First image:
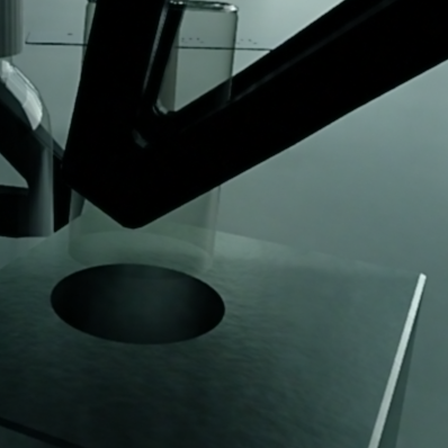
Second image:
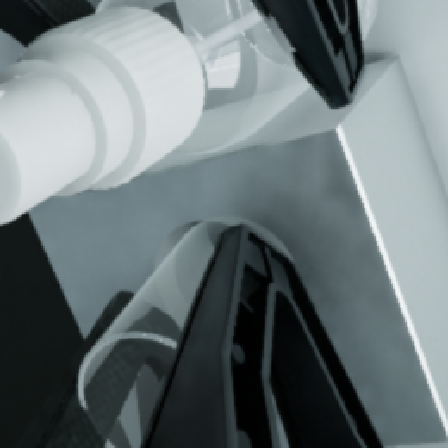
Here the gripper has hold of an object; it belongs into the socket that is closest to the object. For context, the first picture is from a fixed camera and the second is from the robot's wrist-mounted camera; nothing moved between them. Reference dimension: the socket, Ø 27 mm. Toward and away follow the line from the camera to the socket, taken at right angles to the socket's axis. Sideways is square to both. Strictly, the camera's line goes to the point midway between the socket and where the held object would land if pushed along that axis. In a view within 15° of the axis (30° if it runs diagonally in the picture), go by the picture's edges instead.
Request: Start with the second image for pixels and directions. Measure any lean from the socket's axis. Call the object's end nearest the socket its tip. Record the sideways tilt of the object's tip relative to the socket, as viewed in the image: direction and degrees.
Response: Left, 3°
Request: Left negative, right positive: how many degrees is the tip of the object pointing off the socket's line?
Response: -3°
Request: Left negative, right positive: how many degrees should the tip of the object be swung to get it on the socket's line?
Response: 3°
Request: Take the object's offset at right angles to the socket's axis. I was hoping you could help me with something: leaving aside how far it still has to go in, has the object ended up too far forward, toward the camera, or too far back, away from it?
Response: forward
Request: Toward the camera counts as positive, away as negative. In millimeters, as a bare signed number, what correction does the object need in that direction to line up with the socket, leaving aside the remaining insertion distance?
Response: -8
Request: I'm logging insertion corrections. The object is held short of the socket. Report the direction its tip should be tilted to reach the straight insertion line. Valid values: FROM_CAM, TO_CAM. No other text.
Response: TO_CAM
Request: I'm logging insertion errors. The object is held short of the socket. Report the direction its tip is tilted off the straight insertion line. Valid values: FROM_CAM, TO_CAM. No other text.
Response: FROM_CAM
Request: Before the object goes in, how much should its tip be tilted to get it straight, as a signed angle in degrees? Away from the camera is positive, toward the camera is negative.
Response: -5°
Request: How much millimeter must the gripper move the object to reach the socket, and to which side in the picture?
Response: 2 mm to the left
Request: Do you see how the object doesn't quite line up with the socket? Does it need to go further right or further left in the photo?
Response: It needs to go further left.
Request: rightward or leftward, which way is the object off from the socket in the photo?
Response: rightward
